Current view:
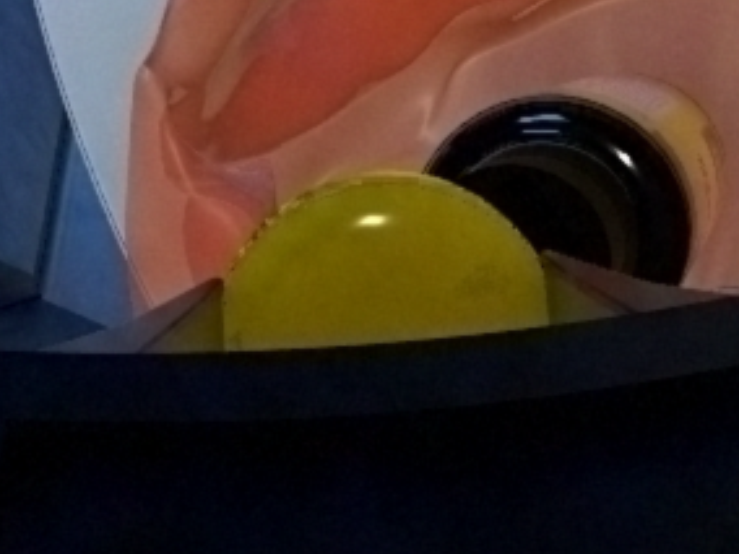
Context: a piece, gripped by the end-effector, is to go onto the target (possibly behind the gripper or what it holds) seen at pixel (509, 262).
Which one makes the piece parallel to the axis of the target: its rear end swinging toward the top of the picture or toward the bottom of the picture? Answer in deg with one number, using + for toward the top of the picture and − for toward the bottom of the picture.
-1.2
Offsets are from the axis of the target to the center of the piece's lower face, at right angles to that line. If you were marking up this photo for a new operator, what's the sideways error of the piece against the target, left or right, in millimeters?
Left, 6.4 mm
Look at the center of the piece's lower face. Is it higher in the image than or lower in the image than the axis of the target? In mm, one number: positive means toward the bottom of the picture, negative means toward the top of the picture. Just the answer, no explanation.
0.7
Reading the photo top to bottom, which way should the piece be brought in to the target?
Toward the top
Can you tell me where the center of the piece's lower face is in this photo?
(385, 319)
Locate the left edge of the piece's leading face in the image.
(227, 316)
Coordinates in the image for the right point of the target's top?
(612, 262)
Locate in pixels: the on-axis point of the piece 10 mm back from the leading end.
(386, 336)
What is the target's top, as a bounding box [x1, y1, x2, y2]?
[410, 163, 612, 358]
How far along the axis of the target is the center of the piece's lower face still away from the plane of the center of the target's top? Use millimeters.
37.7 mm
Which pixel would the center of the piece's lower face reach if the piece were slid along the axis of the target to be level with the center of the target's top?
(469, 265)
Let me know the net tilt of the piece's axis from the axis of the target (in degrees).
20.7
